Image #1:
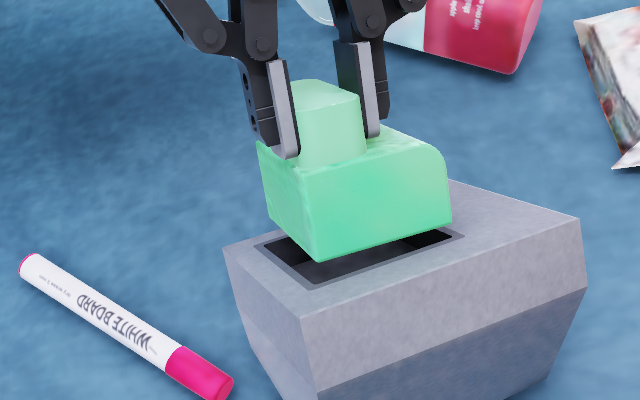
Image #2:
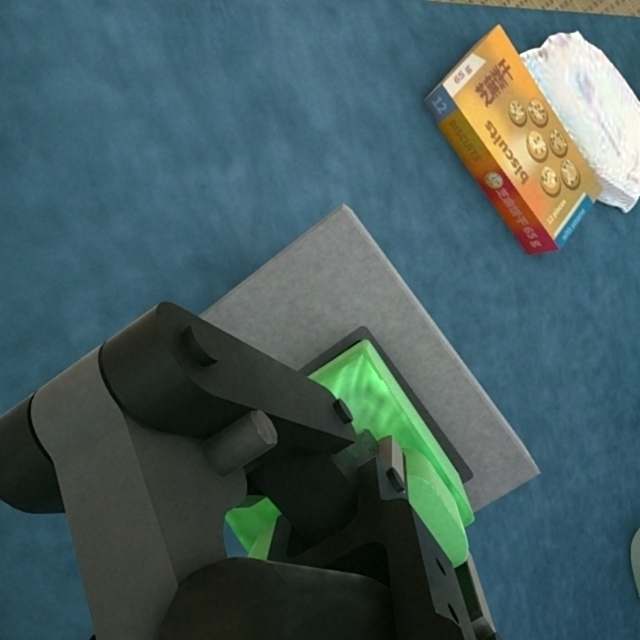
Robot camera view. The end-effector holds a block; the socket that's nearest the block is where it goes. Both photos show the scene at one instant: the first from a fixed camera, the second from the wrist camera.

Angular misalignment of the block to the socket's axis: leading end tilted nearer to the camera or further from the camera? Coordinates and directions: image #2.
further
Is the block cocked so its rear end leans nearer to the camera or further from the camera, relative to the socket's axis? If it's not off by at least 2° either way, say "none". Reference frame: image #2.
nearer
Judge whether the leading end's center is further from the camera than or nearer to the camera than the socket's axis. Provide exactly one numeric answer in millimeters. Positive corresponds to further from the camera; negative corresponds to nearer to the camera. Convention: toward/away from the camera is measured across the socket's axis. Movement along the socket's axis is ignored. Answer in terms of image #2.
-4.2
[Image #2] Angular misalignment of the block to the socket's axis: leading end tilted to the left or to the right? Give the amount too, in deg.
left, 1°
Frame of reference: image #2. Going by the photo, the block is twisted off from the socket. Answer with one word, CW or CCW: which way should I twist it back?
CCW
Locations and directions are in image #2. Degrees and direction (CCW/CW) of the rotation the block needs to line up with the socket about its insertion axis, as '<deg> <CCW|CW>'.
2 CCW
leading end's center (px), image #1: [355, 221]
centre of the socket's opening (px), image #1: [352, 241]
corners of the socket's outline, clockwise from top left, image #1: [262, 245], [382, 206], [454, 236], [314, 285]
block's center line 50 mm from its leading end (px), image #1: [338, 108]
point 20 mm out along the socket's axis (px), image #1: [343, 198]
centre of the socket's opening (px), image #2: [338, 453]
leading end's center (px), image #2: [339, 453]
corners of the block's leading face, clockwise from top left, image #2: [224, 431], [366, 337], [460, 476], [313, 564]
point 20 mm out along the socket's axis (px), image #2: [330, 474]
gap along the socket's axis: 9.5 mm
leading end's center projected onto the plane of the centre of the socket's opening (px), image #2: [342, 443]
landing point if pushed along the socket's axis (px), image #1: [360, 241]
